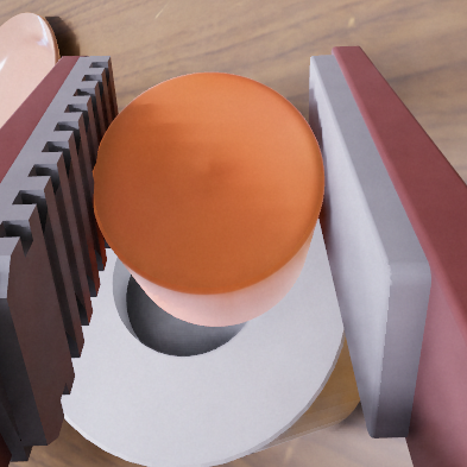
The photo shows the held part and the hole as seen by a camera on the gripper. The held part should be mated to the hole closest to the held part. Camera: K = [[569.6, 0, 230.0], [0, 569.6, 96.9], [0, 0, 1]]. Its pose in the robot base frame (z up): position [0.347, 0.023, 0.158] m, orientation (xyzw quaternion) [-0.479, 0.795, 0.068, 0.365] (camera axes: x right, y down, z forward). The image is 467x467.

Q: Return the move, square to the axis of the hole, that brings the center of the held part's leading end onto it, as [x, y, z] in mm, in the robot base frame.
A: [5.6, 5.9, 4.9]
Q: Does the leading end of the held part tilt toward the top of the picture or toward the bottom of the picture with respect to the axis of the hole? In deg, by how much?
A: Up, 3°
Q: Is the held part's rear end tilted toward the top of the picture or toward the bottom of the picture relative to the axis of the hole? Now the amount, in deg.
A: Down, 3°
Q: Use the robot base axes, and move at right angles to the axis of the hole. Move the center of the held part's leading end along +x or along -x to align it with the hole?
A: +x
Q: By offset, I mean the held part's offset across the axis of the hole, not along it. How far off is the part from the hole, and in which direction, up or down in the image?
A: 3.3 mm down
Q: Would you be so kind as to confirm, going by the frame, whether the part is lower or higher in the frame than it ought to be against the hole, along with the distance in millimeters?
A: Lower, 3.3 mm
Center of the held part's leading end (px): [217, 229]
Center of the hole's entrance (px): [186, 275]
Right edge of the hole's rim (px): [261, 274]
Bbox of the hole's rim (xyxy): [112, 204, 261, 356]
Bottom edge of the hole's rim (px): [183, 356]
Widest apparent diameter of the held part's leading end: 183 px
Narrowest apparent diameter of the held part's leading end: 178 px
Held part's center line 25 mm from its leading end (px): [206, 167]
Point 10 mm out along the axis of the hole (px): [181, 262]
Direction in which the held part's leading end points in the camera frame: [0.03, 0.48, 0.88]
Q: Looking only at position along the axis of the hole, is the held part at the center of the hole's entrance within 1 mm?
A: No
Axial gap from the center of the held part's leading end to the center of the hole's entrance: 38.9 mm
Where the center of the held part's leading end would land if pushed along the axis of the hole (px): [228, 291]
